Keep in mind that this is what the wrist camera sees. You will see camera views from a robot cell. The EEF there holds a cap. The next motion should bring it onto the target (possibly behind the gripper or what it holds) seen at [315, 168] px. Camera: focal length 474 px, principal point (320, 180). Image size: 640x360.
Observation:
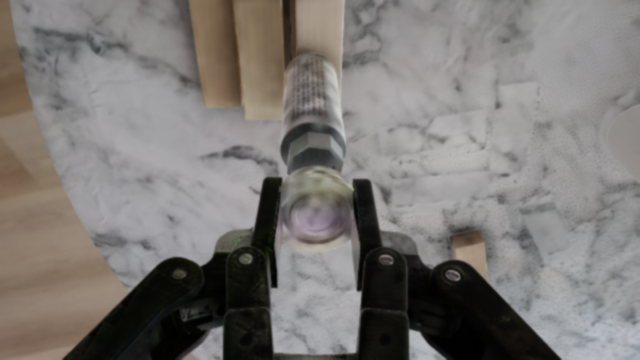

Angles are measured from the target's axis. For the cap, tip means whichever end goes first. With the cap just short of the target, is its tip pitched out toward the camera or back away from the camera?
Back away from the camera
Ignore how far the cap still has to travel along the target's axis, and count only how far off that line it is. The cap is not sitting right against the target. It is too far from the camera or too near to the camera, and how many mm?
Too far from the camera, by 3 mm.
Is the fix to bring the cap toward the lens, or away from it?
Toward the lens, 3 mm.
